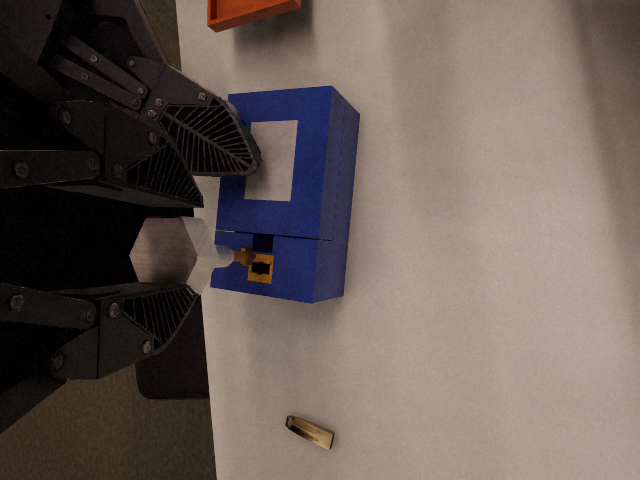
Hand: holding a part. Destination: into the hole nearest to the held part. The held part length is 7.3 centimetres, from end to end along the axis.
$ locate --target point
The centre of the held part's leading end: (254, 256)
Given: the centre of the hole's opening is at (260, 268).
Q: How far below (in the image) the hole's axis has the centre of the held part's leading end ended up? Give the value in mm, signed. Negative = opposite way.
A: -7.4

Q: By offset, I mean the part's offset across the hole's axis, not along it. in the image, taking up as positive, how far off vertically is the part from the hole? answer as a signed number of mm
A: +7.4 mm

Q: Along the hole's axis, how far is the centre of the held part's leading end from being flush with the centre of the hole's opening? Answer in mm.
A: 9.3 mm

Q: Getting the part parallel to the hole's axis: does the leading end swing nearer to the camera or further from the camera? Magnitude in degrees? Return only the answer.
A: further, 1 degree

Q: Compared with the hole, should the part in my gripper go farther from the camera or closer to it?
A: It should go farther from the camera.

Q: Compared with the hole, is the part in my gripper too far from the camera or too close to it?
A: It's too close to the camera.

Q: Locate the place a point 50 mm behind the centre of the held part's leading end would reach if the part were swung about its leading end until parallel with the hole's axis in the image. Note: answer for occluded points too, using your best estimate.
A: (197, 255)

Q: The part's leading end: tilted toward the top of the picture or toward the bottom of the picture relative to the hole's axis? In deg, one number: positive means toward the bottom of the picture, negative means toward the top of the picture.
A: -1

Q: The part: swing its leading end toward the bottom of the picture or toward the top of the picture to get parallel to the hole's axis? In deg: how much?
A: down, 1 degree

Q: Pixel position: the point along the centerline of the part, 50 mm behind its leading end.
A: (196, 256)

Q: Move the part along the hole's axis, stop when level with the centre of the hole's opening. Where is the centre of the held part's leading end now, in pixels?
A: (262, 256)
